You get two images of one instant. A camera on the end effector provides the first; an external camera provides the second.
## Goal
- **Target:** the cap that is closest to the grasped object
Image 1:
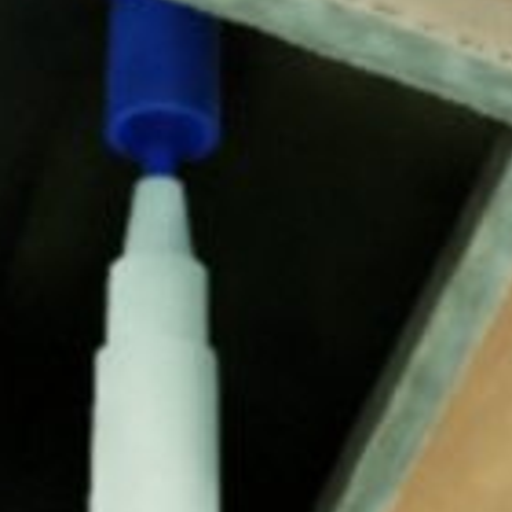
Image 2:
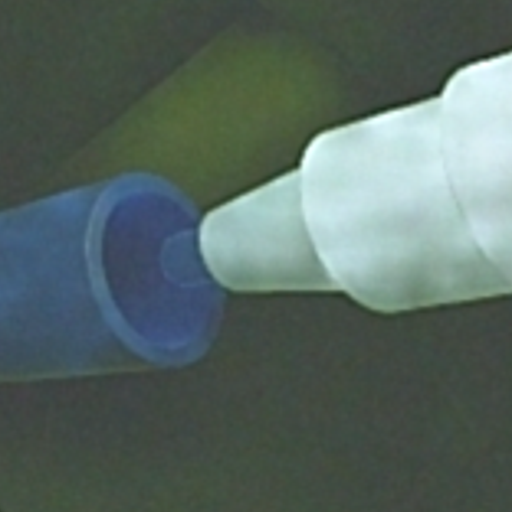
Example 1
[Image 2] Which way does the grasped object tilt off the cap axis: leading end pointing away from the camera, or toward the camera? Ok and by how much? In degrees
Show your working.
If it were straight, the grasped object would be seen about 47° from end-on
It's seen about 46° from end-on
Its tail end leans 47 - 46 = 1° toward the camera, so its leading end points away from the camera
Final answer: away, 1°

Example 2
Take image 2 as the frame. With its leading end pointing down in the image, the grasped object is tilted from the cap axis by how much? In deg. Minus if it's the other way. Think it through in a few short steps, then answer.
Leading end at (172, 262)
20 mm back along its center line: (388, 212)
If it were straight, that would be at (392, 220)
The difference has a component of 8.0 px up in the image
At about 16.17 px/mm, that's 8.0 / 16.17 = 0.5 mm
Its tail end leans asin(0.5 / 20) = 1° that way, so its leading end points down in the image
Final answer: 1

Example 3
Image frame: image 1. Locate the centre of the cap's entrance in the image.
(162, 136)

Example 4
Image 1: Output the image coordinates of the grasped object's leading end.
(159, 147)

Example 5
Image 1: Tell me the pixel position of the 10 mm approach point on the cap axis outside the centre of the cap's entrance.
(160, 204)

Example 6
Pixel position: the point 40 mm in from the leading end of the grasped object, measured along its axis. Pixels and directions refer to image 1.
(155, 445)

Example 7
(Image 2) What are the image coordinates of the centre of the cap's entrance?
(158, 266)

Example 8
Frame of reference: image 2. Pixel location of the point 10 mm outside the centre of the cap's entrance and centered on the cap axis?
(255, 247)

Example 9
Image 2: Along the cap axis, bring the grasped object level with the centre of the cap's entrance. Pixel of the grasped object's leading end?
(155, 266)

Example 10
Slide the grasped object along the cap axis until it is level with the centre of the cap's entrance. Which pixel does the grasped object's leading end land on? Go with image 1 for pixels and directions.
(160, 134)

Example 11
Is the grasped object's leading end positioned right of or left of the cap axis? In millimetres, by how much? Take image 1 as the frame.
left, 0.3 mm
